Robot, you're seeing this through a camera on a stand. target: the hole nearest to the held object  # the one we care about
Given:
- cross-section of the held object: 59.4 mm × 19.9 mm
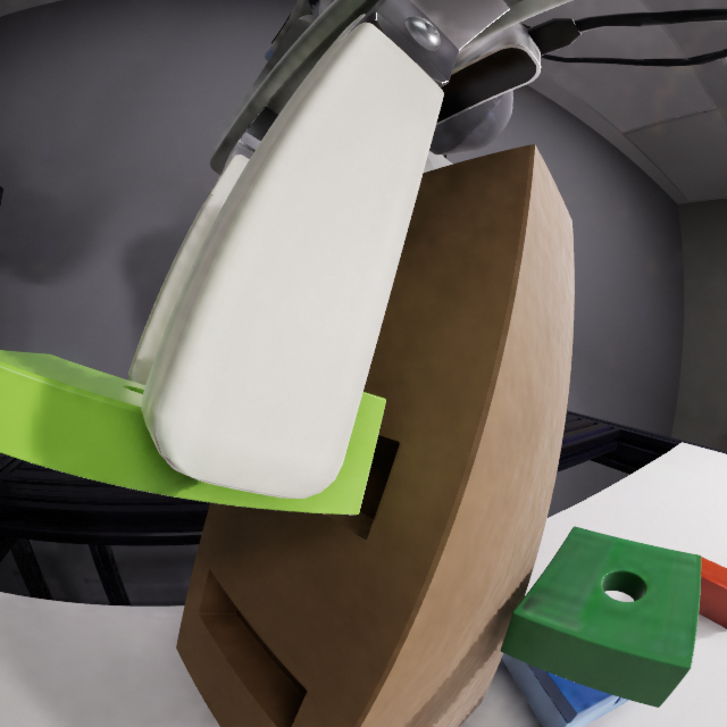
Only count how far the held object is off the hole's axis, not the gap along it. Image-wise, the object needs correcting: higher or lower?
Lower
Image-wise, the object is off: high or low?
High
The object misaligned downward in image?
No
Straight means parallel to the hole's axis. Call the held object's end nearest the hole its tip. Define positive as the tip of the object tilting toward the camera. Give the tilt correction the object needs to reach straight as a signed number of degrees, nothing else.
-5
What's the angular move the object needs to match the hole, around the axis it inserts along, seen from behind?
3 degrees clockwise
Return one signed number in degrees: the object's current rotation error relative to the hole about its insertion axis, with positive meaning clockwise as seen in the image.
-3
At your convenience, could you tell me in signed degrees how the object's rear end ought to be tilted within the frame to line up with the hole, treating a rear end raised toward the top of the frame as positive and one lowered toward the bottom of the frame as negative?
+3°
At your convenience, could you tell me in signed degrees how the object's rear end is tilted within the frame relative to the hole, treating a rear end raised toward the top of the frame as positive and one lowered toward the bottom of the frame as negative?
-3°
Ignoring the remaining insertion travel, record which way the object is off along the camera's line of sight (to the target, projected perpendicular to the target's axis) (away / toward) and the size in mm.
Toward, 8.5 mm
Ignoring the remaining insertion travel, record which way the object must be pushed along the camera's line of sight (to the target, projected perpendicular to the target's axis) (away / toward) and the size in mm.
Away, 8.5 mm
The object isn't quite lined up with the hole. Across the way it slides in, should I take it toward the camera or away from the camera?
away
